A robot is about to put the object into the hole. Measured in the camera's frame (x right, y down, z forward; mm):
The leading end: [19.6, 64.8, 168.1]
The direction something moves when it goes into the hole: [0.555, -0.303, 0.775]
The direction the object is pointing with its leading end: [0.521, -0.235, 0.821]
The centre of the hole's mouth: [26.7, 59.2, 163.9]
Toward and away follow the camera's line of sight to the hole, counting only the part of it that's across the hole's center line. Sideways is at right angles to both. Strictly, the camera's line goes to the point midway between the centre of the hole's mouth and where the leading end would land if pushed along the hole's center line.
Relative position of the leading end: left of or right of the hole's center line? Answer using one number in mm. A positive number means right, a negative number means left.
-3.5
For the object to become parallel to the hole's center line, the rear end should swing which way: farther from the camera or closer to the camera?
Farther
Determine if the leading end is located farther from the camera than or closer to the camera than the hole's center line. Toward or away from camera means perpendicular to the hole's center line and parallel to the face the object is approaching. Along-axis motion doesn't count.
Farther
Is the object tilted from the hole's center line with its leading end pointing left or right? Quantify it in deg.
0°
